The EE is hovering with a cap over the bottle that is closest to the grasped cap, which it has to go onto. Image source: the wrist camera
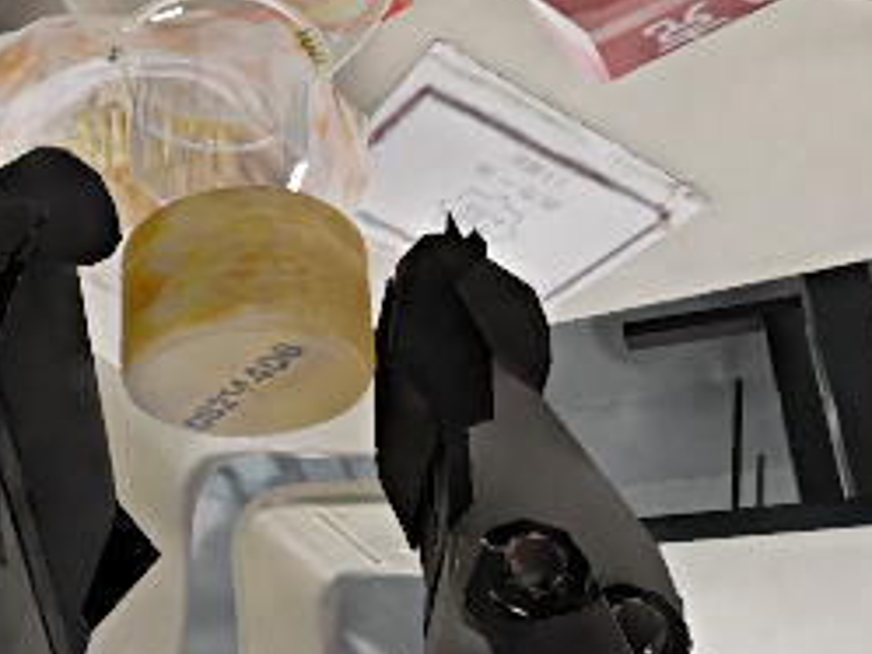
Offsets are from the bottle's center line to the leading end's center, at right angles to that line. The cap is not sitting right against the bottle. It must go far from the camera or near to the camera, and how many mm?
Far from the camera, by 3 mm.
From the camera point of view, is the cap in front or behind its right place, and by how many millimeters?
In front, 3 mm
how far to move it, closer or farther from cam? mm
farther, 3 mm
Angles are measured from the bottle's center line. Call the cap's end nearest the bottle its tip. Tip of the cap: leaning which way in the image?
Left
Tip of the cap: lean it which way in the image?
Right
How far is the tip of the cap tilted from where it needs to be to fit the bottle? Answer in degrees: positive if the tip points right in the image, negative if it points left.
-3.4°
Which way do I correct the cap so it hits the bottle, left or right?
left
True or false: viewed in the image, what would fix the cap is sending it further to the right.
False
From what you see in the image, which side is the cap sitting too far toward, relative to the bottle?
The right
